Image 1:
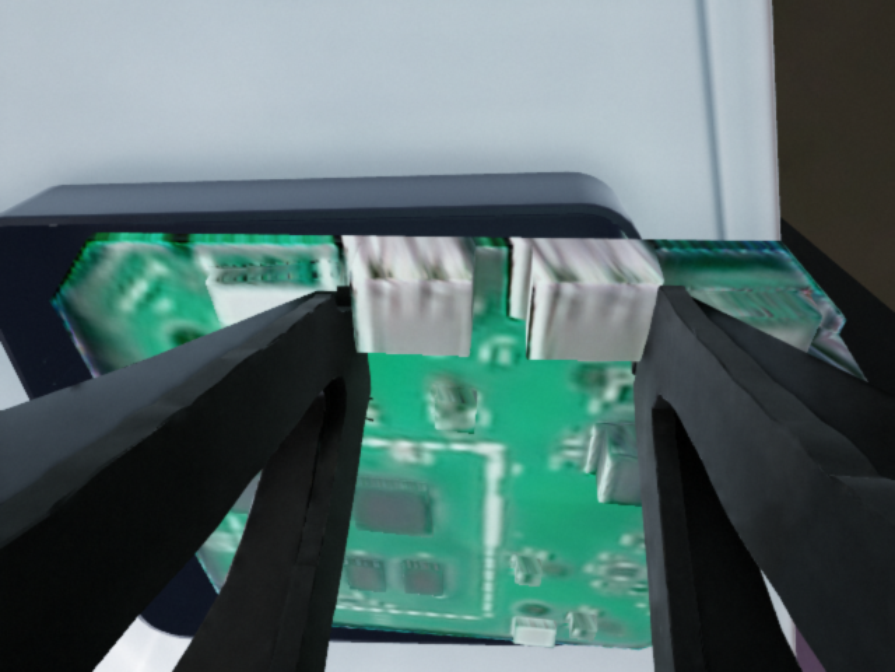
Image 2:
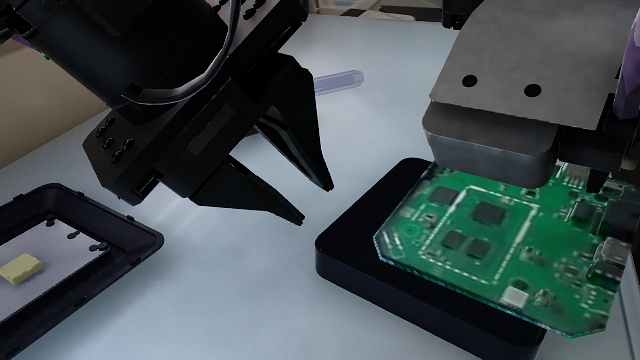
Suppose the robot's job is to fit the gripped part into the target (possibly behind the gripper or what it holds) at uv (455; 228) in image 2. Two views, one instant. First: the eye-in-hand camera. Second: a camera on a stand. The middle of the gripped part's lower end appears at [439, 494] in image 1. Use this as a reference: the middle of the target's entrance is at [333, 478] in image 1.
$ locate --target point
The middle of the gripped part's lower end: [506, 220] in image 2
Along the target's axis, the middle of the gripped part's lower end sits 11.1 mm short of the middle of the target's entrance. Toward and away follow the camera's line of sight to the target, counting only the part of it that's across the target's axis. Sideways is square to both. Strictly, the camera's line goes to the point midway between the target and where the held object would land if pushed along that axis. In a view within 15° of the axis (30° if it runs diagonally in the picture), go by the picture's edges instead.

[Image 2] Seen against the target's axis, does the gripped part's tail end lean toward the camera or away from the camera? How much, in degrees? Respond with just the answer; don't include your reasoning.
7.8° toward
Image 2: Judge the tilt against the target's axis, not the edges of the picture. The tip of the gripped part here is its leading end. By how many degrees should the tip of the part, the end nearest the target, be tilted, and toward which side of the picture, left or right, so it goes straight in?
4.9° to the left
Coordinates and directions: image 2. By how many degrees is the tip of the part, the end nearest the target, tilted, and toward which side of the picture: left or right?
4.9° to the right
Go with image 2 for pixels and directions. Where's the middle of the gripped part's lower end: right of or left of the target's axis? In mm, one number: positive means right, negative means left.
+23
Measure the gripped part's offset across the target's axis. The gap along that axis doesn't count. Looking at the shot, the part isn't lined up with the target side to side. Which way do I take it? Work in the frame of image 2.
Left
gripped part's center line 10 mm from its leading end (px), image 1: [433, 546]
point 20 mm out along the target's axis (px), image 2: [461, 197]
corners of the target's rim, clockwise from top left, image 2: [309, 246], [408, 155], [588, 213], [533, 353]
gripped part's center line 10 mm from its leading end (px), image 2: [508, 205]
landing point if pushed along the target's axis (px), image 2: [501, 237]
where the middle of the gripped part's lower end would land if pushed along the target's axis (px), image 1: [442, 450]
